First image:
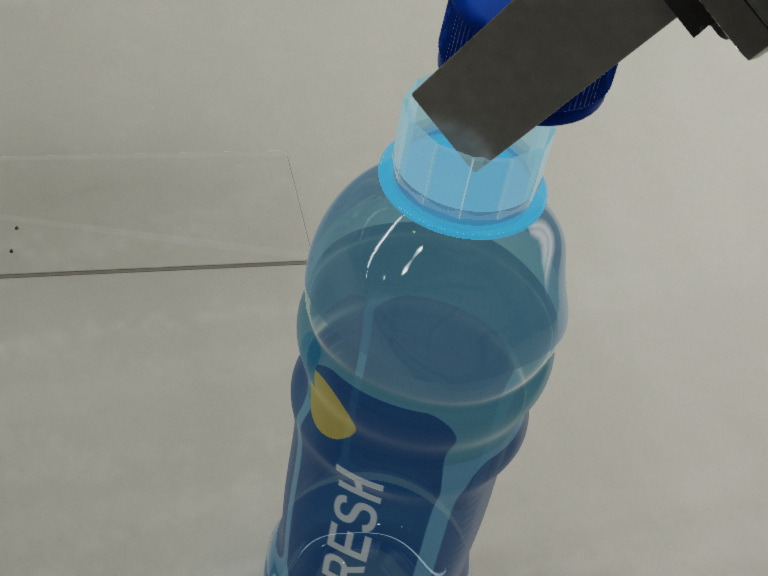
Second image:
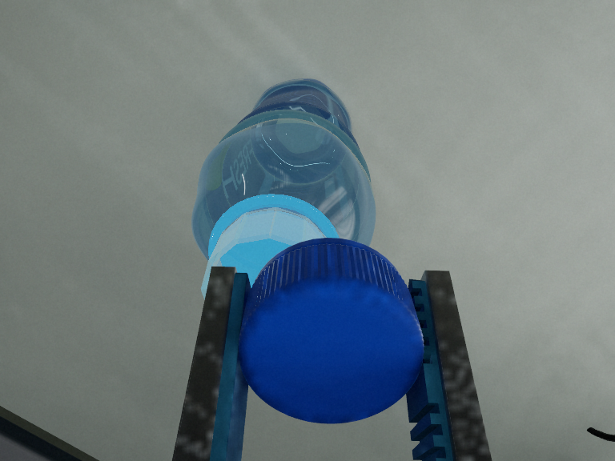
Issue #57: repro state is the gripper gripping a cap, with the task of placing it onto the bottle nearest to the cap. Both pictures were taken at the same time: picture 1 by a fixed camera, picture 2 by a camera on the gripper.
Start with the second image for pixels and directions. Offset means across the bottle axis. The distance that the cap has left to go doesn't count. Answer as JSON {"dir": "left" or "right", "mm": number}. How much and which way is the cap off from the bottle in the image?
{"dir": "right", "mm": 16.1}
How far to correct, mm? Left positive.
16.1 mm
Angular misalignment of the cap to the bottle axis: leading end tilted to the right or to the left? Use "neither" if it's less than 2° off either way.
neither
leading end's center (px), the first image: (521, 75)
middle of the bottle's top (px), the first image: (479, 113)
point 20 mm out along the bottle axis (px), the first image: (497, 40)
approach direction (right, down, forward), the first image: [-0.14, 0.71, 0.69]
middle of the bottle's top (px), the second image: (268, 294)
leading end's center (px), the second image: (328, 305)
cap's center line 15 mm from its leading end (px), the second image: (330, 344)
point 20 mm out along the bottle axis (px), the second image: (258, 344)
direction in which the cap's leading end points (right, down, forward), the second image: [0.02, -0.44, 0.90]
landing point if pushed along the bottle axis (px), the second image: (328, 298)
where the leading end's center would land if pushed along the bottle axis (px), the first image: (518, 86)
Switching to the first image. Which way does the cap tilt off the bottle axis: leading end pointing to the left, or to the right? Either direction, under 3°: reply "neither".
neither
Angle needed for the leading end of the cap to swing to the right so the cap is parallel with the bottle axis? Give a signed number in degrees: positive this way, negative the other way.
0
